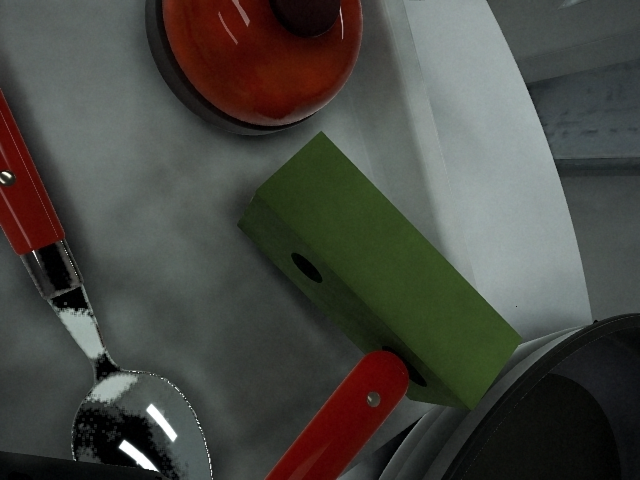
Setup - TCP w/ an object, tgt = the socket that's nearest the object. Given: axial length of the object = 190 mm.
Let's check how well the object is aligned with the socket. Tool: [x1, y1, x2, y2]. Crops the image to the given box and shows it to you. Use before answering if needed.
[240, 240, 470, 470]
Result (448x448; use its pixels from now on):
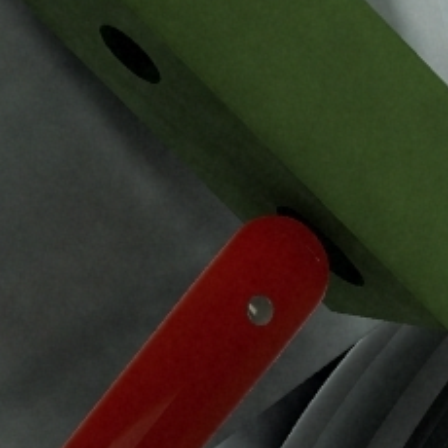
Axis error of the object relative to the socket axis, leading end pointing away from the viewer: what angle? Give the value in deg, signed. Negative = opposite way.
+1
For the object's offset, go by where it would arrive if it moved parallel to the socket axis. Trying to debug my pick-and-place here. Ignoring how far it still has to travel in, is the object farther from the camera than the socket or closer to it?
Closer
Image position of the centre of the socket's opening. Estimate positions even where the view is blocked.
(319, 246)
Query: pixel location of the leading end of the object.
(308, 230)
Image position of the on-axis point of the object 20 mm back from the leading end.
(232, 324)
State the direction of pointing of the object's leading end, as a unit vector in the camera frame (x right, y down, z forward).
[0.66, -0.66, 0.36]
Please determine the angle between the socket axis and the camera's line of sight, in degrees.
74
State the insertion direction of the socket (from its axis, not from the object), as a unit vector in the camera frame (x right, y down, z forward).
[0.65, -0.67, 0.35]
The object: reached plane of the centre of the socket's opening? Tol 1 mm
Yes
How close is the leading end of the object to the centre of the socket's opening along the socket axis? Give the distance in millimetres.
0.4 mm
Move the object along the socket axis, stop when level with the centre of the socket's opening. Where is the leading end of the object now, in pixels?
(309, 229)
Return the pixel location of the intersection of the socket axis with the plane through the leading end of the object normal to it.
(318, 248)
